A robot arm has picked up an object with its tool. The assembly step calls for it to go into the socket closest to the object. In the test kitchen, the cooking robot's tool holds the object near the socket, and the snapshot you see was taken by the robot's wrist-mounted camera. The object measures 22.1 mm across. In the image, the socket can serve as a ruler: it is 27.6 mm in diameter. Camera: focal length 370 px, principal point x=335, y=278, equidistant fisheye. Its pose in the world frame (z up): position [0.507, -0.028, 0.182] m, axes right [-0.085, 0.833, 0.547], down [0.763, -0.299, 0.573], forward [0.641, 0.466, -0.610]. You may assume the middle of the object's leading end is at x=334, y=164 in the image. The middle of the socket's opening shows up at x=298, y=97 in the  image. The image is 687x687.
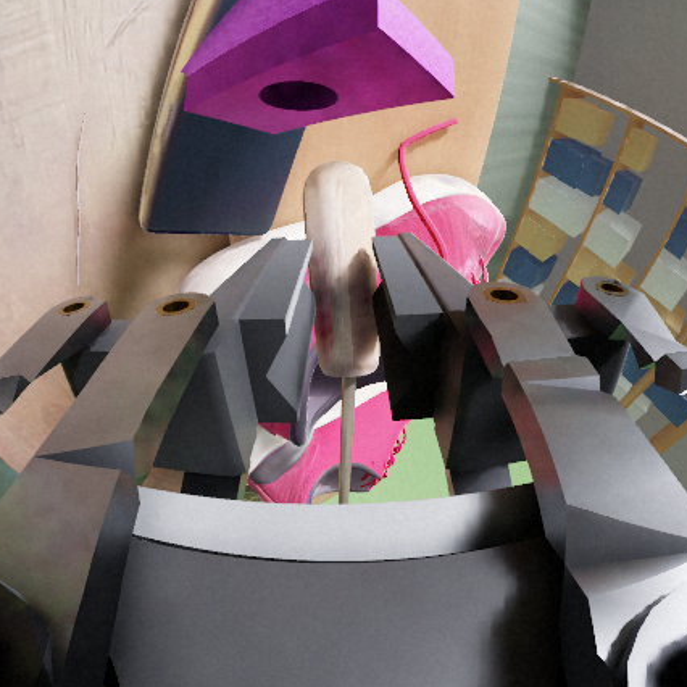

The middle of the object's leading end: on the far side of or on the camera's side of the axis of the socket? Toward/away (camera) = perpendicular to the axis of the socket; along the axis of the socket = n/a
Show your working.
Leading end at x=334, y=164, socket at x=298, y=97
Gap along the axis ≈ 24.7 mm
Pushed straight in, it lands at x=337, y=95
Its miss has a component of 3.6 px towards the camera
Scale that way ≈ 1.09 px/mm
Offset = 3.6 / 1.09 = 3.3 mm
Answer: camera's side
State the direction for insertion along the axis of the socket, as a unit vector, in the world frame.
[-0.82, 0.28, -0.49]
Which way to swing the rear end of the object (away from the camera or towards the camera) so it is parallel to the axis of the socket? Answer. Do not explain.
away
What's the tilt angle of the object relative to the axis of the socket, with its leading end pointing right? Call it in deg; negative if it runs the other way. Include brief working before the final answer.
Leading end at x=334, y=164
50 mm back along its center line: x=345, y=317
If it were straight, that would be at x=329, y=315
The difference has a component of 15.5 px right
At about 3.07 px/mm, that's 15.5 / 3.07 = 5.0 mm
Its rear end leans asin(5.0 / 50) = 6° that way, so its leading end points left
Answer: -6
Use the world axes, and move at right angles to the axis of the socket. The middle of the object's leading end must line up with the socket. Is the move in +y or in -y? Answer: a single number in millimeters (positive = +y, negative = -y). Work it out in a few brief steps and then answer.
Move right ≈ -13.3 mm, along [-0.02, 0.85, 0.52]
Move away from the camera ≈ 3.3 mm, along [0.57, 0.44, -0.70]
y: -13.3 × 0.85 + 3.3 × 0.44 = -9.9 mm
Answer: -9.9
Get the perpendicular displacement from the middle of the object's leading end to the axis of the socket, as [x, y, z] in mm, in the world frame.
[2.1, -9.9, -9.2]
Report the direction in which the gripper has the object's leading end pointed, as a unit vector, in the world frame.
[-0.77, 0.23, -0.60]
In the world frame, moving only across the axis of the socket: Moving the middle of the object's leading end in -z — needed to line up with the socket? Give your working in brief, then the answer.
Move right ≈ -13.3 mm, along [-0.02, 0.85, 0.52]
Move away from the camera ≈ 3.3 mm, along [0.57, 0.44, -0.70]
z: -13.3 × 0.52 + 3.3 × -0.7 = -9.2 mm
Answer: yes
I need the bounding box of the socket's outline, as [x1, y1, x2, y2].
[258, 81, 338, 110]
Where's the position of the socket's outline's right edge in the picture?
x=338, y=98
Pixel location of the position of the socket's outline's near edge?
x=297, y=80
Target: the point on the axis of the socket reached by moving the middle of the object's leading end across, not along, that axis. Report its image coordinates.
x=294, y=164
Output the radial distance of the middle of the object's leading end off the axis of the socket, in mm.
13.7 mm
